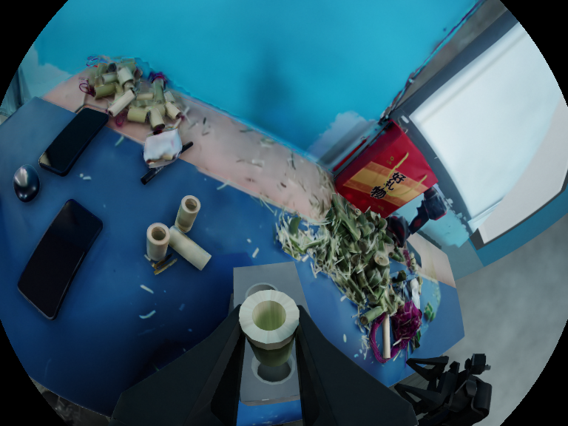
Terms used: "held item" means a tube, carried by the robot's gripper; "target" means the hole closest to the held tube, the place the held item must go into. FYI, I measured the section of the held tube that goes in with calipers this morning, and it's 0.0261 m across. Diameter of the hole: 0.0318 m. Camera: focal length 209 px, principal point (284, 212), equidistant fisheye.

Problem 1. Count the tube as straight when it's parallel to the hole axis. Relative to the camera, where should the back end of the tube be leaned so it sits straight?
Away from the camera
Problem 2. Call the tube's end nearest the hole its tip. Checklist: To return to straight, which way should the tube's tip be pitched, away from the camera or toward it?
The tip should be pitched 5° toward the camera.
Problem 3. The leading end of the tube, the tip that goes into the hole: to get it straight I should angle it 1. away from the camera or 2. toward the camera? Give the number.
2
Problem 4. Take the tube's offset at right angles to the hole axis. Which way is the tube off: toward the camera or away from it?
Away from the camera, 2.0 mm.
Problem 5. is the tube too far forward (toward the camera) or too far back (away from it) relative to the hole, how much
too far back, 2.0 mm
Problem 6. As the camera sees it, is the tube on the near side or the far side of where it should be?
the far side
